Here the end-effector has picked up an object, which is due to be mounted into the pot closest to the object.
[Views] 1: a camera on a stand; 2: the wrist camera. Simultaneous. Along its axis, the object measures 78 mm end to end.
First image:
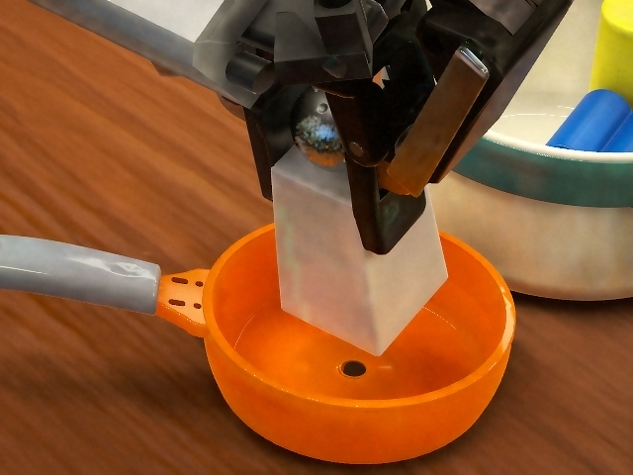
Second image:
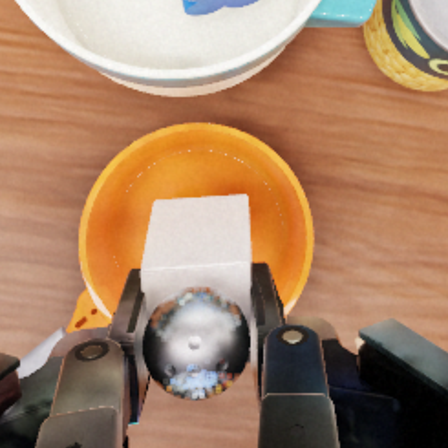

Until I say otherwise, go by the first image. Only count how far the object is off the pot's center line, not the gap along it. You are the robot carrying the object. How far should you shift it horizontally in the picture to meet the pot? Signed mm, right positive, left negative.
-2 mm
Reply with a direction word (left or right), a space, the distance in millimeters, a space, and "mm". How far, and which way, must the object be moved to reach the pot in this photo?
left 2 mm
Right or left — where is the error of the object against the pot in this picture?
Right
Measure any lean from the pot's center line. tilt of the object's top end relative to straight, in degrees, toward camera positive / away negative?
+11°
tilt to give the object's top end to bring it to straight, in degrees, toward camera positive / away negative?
-11°
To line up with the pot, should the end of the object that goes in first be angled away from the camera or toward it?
toward
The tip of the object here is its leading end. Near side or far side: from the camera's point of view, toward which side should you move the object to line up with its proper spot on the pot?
Far side
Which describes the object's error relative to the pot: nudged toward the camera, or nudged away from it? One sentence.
It's nudged toward the camera.
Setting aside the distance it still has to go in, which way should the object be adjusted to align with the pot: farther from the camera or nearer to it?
Farther
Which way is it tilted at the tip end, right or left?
right
